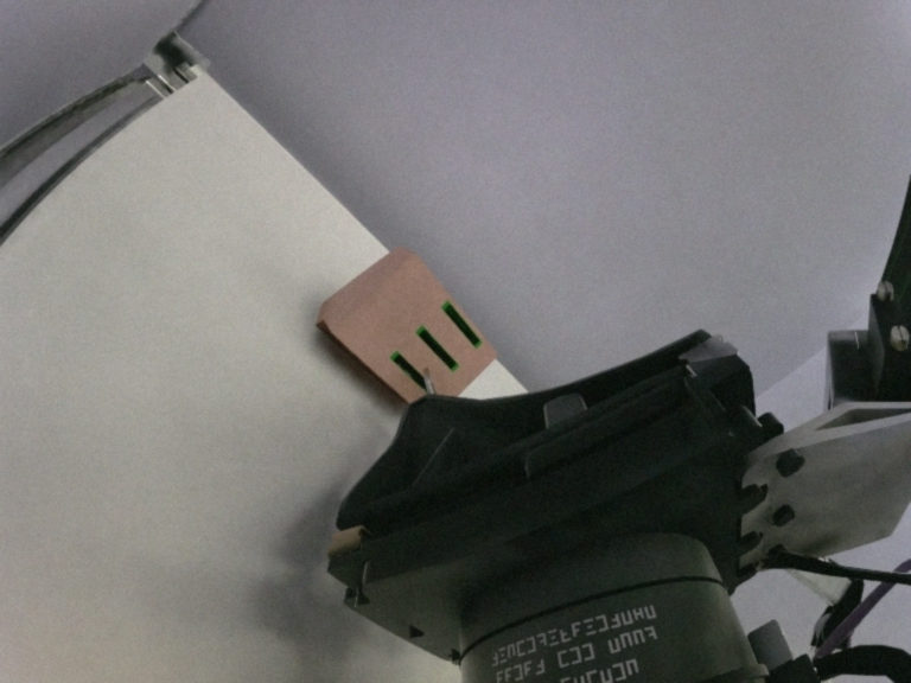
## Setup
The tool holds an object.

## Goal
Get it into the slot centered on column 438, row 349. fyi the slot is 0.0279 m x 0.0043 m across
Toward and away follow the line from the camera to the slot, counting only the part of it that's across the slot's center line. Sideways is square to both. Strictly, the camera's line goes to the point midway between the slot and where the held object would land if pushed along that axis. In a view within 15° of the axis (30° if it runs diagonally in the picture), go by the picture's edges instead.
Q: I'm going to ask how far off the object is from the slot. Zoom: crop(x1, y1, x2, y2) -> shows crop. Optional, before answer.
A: crop(360, 310, 490, 440)
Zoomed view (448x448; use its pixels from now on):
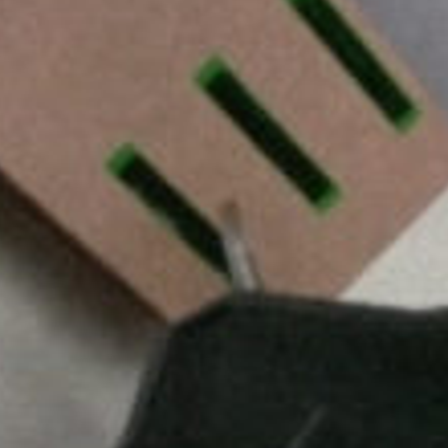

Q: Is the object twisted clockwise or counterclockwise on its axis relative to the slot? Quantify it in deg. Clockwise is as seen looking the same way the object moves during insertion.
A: clockwise, 23°

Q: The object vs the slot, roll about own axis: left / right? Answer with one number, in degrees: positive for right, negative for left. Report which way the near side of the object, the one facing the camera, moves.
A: 23

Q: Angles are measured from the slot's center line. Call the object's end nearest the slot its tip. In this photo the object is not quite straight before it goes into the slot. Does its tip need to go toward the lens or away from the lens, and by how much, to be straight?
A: Toward the lens, 12°

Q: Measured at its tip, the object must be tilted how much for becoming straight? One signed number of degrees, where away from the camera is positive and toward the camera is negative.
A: -12°

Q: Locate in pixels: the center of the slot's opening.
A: [270, 138]

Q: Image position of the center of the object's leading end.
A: [248, 258]

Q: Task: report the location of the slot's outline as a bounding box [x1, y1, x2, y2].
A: [201, 65, 334, 206]

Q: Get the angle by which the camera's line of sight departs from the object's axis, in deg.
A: 31°

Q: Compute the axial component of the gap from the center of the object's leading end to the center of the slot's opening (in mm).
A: 8.2 mm

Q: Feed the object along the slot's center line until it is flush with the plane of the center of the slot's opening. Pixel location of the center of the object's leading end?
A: [225, 233]

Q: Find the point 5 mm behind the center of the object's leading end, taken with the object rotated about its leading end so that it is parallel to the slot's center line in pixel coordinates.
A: [263, 274]

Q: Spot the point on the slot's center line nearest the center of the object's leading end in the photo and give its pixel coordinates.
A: [296, 160]

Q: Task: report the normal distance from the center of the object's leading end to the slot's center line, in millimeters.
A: 15.4 mm
